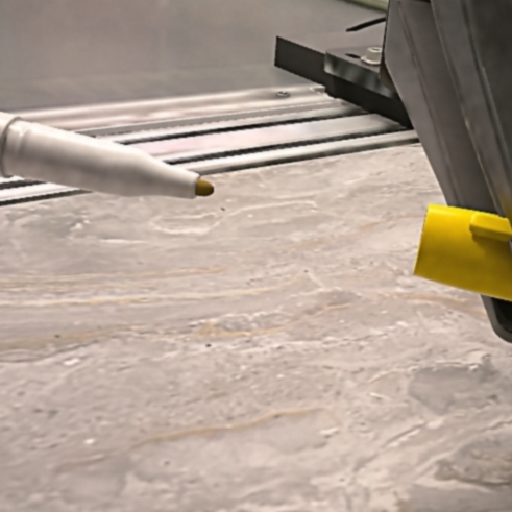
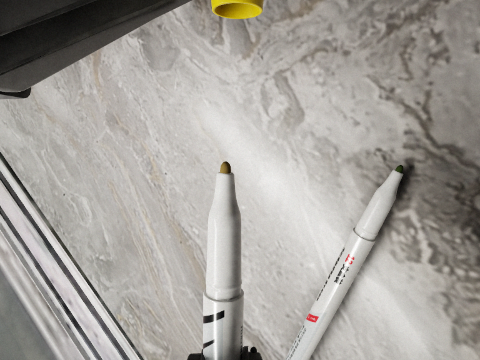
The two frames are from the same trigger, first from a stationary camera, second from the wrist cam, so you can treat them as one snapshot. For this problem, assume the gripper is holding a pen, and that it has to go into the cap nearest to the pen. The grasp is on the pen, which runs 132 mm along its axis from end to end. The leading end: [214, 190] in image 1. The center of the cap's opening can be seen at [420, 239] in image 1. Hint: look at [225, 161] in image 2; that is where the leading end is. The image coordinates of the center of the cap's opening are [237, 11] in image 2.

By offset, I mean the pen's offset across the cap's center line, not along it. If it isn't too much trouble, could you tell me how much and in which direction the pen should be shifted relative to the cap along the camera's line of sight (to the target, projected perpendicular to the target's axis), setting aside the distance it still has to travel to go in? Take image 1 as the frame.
3.4 mm toward the camera

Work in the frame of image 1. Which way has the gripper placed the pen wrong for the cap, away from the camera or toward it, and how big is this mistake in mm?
Away from the camera, 3.4 mm.

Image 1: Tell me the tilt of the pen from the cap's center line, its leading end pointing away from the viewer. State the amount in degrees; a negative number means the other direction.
-1.3

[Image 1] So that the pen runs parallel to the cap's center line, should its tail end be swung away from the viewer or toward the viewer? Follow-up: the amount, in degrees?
Toward, 1.3°
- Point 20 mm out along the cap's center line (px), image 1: [289, 210]
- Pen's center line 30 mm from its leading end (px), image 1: [28, 150]
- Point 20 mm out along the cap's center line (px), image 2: [236, 106]
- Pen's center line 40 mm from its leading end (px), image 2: [223, 320]
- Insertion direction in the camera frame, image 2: [0.01, -0.99, -0.13]
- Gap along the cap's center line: 32.4 mm
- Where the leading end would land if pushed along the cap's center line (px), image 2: [226, 14]
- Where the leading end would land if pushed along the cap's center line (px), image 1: [421, 236]

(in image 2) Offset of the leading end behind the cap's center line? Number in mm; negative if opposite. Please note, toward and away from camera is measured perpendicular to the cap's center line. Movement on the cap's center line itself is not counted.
2.5

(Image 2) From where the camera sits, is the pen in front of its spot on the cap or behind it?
behind
